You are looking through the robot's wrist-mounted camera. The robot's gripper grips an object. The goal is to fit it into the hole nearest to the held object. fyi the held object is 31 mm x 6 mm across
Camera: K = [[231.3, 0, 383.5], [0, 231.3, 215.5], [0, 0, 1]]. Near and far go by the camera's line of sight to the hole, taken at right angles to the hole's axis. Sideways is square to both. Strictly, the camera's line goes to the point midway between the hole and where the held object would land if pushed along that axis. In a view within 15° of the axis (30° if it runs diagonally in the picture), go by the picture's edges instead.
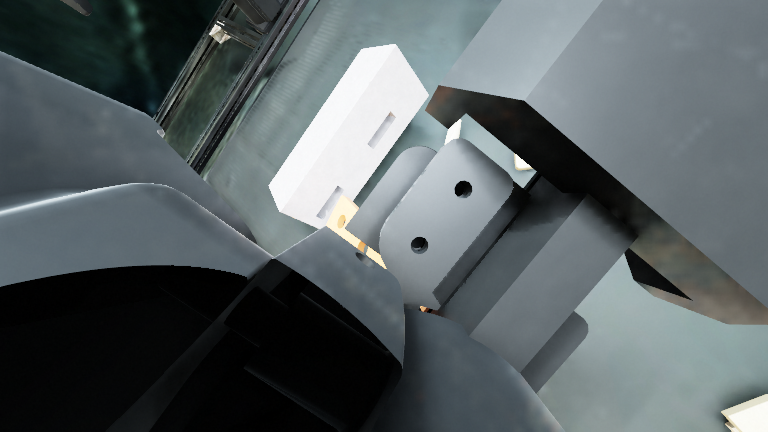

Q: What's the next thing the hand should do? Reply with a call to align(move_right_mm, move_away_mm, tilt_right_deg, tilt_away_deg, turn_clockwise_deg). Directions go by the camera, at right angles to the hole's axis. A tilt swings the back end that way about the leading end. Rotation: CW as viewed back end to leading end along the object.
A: align(0.3, -0.3, 1, 0, 8)

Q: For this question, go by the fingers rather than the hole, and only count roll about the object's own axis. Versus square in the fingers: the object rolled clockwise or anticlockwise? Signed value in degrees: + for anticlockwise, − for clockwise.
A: 9
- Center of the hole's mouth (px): (330, 203)
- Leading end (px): (336, 211)
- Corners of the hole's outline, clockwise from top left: (337, 185), (344, 189), (323, 219), (315, 216)
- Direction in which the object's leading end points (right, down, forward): [-0.50, -0.46, 0.73]
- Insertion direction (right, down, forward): [-0.51, -0.46, 0.73]
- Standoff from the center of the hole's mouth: 15 mm
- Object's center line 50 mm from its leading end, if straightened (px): (363, 244)
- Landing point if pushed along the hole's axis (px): (330, 203)
